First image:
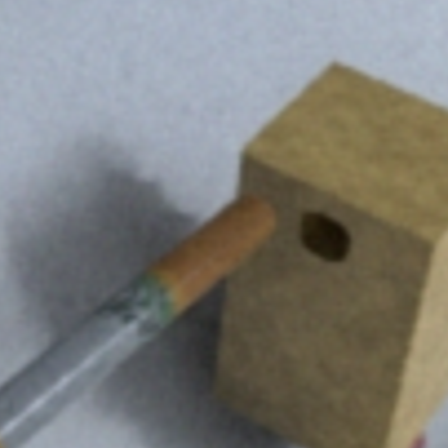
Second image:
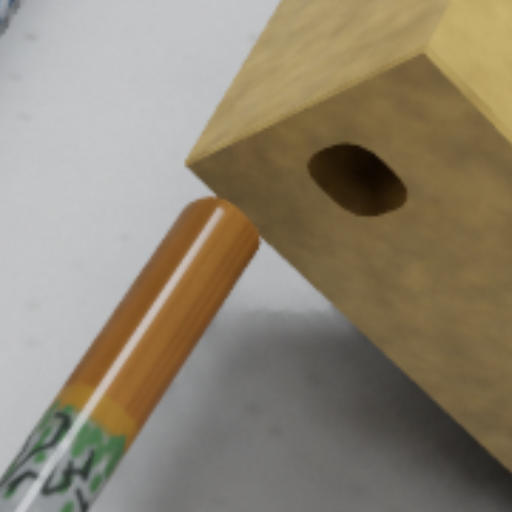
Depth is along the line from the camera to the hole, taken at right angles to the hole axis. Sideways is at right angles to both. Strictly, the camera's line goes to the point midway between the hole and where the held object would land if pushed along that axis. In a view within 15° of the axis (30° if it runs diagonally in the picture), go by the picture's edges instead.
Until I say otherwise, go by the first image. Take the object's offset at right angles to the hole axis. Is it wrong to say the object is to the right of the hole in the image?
Yes

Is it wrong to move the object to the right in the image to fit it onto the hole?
No

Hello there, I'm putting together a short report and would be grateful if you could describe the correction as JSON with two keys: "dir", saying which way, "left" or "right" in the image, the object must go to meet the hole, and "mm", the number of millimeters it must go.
{"dir": "right", "mm": 9.1}

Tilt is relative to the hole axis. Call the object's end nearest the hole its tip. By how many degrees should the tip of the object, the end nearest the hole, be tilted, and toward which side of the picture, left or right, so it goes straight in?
4.4° to the left

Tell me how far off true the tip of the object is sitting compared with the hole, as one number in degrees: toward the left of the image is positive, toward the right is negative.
-4.4°

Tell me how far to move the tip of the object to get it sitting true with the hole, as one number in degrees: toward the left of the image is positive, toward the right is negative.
4.4°

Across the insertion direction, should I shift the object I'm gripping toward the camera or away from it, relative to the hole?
I should shift it away from the camera.

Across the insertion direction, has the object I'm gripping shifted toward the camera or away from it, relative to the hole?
It has shifted toward the camera.

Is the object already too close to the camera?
Yes
